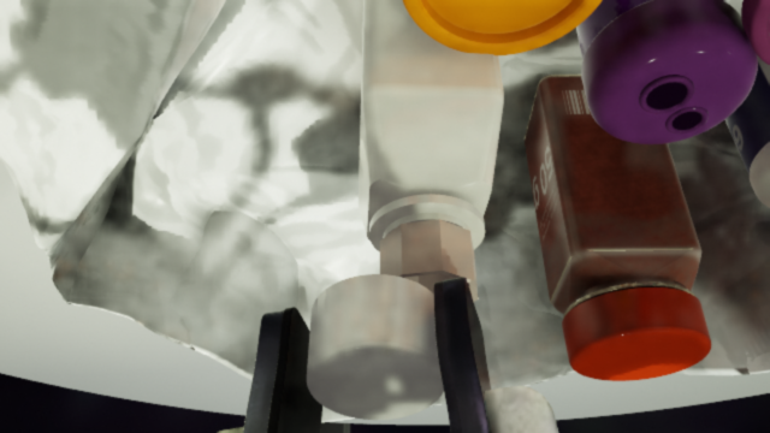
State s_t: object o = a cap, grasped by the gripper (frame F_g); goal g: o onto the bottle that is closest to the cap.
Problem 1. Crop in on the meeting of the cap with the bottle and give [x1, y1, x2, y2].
[190, 103, 520, 433]
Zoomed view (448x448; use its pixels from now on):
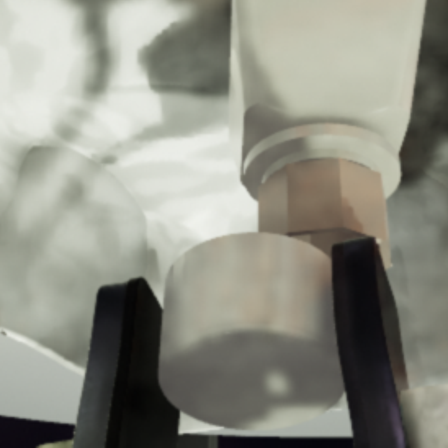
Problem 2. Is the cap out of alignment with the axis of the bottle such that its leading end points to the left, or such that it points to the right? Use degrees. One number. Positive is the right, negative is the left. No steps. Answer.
-0.3
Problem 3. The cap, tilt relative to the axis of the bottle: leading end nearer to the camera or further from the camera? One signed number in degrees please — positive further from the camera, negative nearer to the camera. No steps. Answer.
12.3
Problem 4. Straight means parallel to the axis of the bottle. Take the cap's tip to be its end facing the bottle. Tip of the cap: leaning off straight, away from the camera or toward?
Away
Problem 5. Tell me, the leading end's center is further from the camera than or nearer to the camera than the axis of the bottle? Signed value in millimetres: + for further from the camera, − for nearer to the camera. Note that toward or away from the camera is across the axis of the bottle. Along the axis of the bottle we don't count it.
-8.0
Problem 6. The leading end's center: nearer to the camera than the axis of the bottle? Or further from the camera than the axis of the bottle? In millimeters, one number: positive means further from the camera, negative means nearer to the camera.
-8.0
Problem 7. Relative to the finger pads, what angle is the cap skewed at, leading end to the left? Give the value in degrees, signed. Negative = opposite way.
0.1
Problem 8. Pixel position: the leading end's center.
(254, 291)
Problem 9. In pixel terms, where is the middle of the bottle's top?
(325, 261)
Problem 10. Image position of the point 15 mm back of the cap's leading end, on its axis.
(253, 368)
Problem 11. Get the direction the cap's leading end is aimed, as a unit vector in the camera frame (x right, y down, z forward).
[0.00, -0.69, 0.72]
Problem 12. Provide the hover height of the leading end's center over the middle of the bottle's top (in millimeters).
9.4 mm
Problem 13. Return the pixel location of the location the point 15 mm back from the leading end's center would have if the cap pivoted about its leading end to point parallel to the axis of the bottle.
(254, 377)
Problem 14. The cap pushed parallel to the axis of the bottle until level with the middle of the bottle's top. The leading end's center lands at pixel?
(254, 241)
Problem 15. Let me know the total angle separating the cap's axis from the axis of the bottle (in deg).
12.3°
